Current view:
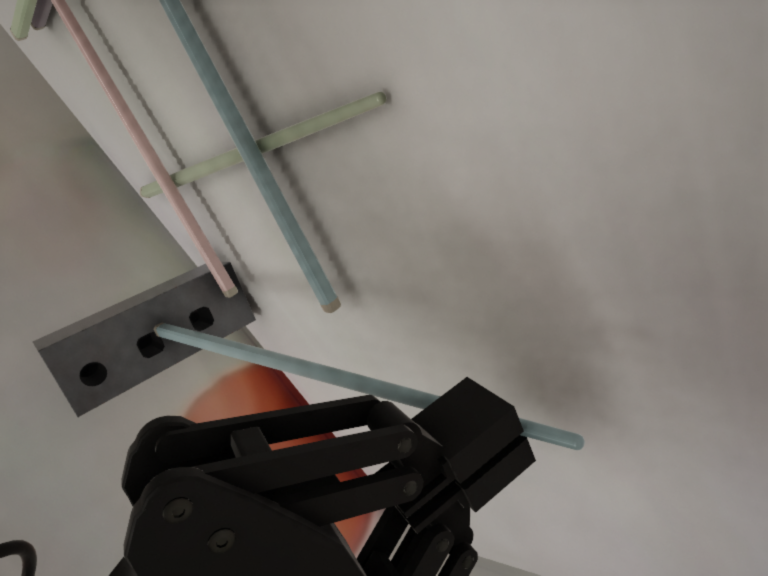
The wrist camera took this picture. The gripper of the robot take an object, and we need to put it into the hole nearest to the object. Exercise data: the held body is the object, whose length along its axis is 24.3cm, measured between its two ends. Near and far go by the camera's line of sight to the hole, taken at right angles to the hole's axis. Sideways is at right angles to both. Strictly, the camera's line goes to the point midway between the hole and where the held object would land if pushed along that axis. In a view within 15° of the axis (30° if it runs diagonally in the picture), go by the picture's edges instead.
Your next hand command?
Tilt the object's tail end 3° toward the bottom of the picture and 5° toward the viewer, pivoting on its leading end. Move the object 9.7 mm toward the bottom of the picture. Then guide it straight in.
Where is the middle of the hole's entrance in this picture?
(150, 344)
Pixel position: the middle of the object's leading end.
(160, 329)
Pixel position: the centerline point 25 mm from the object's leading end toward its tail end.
(178, 334)
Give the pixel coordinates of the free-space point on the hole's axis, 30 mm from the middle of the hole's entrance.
(166, 353)
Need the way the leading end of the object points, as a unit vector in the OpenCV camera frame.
[-0.69, -0.04, 0.72]
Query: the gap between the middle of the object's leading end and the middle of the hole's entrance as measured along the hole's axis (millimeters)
1.0 mm
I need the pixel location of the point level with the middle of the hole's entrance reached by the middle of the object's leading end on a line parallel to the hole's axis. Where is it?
(159, 329)
